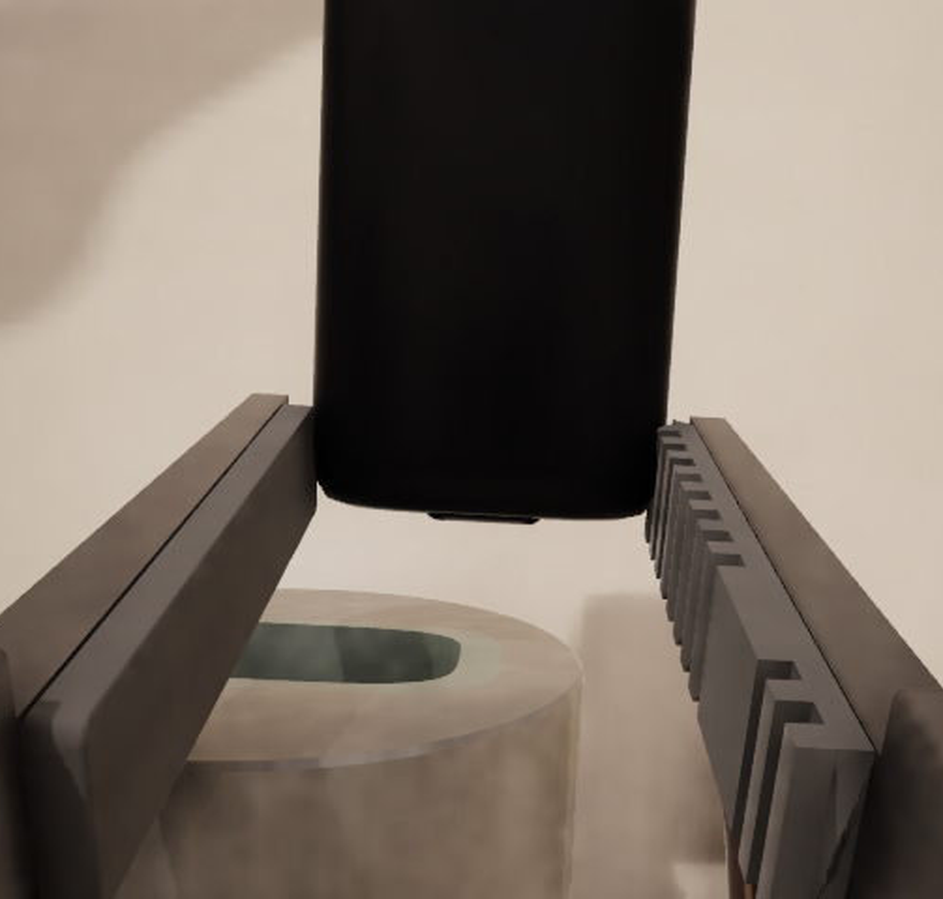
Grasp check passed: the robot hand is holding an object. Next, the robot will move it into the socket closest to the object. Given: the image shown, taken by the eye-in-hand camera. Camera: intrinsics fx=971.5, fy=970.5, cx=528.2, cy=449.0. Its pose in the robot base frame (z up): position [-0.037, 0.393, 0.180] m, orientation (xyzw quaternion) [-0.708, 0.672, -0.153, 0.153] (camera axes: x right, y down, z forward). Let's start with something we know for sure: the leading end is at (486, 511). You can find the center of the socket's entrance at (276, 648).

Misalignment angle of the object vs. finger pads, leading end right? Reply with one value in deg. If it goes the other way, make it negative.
0
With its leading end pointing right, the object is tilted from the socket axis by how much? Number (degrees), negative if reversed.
0
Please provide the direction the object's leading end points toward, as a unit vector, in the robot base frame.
[-0.85, 0.01, -0.52]
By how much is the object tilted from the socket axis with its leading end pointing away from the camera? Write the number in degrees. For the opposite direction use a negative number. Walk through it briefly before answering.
Leading end at (486, 511)
50 mm back along its center line: (511, 17)
If it were straight, that would be at (509, 29)
The difference has a component of 13.2 px towards the camera
At about 3.92 px/mm, that's 13.2 / 3.92 = 3.4 mm
Its rear end leans asin(3.4 / 50) = 4° that way, so its leading end points away from the camera
=> 4
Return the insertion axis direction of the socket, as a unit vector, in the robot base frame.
[-0.89, 0.00, -0.47]
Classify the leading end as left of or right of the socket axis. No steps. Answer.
right
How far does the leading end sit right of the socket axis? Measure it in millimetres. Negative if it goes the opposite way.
21.3
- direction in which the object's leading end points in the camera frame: [-0.05, 0.99, 0.12]
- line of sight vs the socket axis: 75°
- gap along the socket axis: 15.6 mm
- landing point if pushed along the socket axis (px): (479, 657)
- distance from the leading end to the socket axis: 21.5 mm
